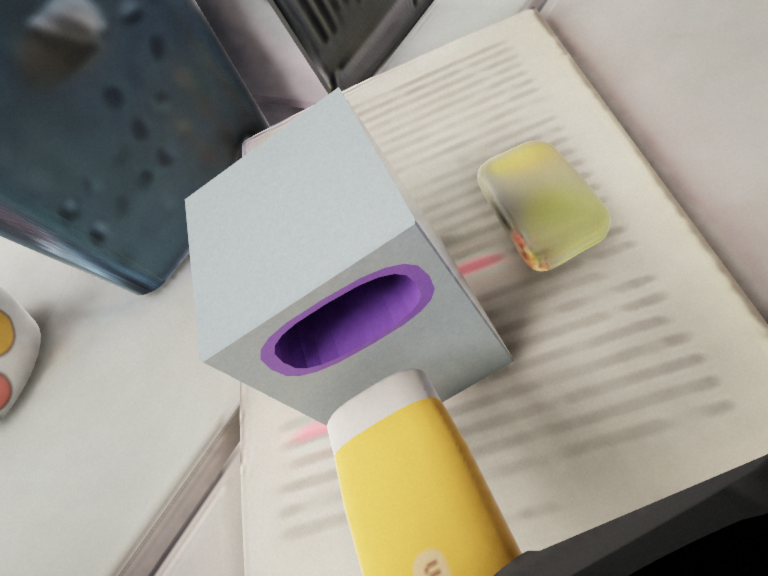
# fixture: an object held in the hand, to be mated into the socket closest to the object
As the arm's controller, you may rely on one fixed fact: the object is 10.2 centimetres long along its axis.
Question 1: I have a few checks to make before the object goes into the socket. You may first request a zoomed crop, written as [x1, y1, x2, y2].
[130, 156, 550, 576]
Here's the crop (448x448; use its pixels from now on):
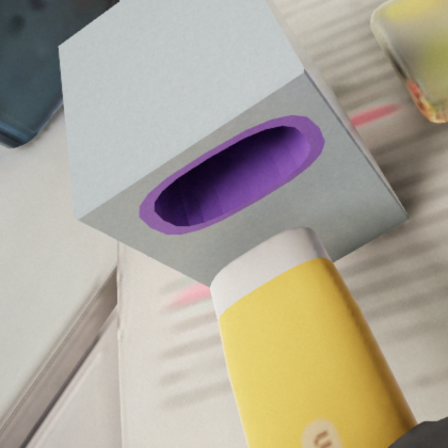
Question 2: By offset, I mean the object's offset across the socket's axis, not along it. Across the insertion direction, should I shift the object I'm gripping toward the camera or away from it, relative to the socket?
I should shift it toward the camera.
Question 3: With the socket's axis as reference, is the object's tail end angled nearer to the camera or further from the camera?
nearer
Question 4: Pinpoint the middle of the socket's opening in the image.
(232, 179)
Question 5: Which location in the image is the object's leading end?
(262, 257)
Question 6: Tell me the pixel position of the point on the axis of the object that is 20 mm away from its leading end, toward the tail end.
(295, 342)
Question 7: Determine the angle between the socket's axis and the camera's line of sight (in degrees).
52.1
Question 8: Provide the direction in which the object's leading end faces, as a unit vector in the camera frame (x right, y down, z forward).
[-0.31, -0.64, 0.70]
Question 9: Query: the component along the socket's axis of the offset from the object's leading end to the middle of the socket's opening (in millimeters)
8
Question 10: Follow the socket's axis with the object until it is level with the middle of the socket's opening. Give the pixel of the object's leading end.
(252, 229)
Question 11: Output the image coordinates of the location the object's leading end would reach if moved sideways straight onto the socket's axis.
(243, 209)
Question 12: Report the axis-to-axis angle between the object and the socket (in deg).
4.4
